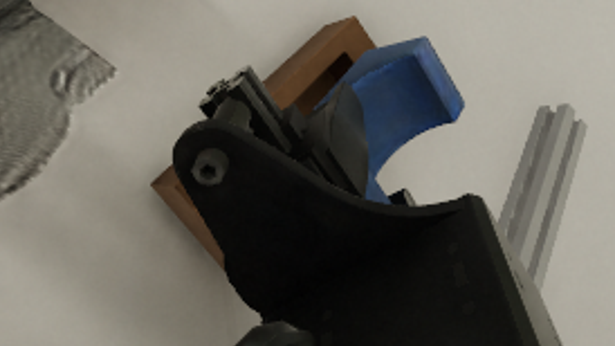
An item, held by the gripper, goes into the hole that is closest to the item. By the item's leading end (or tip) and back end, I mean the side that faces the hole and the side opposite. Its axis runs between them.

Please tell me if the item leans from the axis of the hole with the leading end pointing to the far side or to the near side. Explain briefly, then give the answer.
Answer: If it were straight, the item would be seen about 35° from end-on
It's seen about 42° from end-on
Its back end leans 42 - 35 = 7° to the far side, so its leading end points to the near side
So: Near side

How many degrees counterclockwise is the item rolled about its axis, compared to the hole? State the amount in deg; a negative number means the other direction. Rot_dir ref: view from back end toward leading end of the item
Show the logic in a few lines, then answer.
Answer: Across its leading end, its midline runs from (318,101) to (363,170)
Matched to the hole, that would run from (317,102) to (364,170)
So it's rolled about 1° clockwise
So: -1

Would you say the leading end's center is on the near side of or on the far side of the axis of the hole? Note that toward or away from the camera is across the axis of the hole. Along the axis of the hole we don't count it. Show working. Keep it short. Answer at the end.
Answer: Leading end at (341,136), hole at (316,138)
Gap along the axis ≈ 11.7 mm
Pushed straight in, it lands at (322,138)
Its miss has a component of 5.9 px to the far side
Scale that way ≈ 2.44 px/mm
Offset = 5.9 / 2.44 = 2.4 mm
So: Far side

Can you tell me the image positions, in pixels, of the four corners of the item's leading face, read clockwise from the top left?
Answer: (364,49), (404,113), (312,242), (258,168)
